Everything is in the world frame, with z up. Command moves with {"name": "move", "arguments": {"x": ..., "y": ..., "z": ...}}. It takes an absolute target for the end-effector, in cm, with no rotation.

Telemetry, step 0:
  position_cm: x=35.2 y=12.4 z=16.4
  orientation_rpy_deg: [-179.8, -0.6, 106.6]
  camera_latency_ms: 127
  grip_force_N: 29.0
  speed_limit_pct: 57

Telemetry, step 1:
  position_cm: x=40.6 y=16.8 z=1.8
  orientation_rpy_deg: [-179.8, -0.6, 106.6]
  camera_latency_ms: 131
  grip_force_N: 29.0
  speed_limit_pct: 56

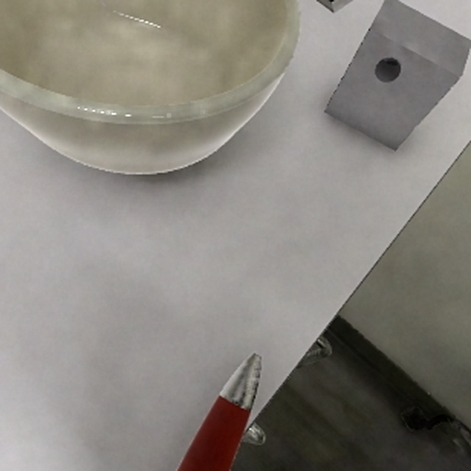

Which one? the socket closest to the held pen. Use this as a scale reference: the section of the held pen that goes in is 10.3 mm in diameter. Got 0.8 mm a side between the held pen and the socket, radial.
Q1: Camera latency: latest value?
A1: 131 ms
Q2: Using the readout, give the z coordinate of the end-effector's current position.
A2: 1.8 cm
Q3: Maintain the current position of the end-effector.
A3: {"name": "move", "arguments": {"x": 40.6, "y": 16.8, "z": 1.8}}
